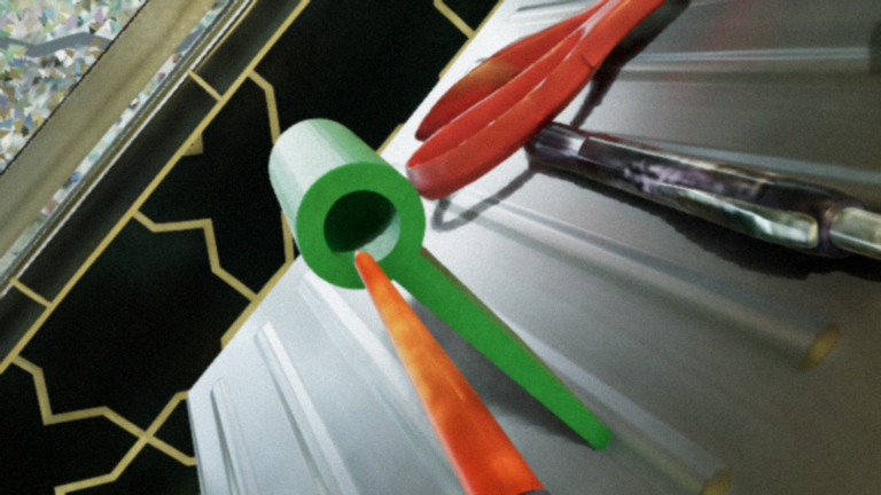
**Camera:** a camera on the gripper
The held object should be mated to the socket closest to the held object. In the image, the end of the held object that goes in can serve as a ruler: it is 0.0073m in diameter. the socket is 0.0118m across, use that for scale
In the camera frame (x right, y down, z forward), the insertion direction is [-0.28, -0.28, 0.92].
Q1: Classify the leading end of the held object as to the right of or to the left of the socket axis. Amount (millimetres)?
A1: 1.4 mm left
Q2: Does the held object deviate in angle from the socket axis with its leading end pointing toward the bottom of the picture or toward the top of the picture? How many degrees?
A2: 21° up
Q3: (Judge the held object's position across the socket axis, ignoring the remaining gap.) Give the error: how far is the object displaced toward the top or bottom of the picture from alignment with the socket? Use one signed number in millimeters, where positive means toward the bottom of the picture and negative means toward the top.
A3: +2.8 mm
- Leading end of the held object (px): (355, 248)
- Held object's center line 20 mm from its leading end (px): (410, 336)
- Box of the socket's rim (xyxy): [323, 190, 400, 265]
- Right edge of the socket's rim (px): (400, 225)
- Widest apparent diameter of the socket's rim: 78 px
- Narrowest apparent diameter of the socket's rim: 73 px
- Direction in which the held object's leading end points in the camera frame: [-0.44, -0.59, 0.68]
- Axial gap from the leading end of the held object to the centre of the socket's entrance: 1.4 mm
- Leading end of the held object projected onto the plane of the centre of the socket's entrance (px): (354, 246)
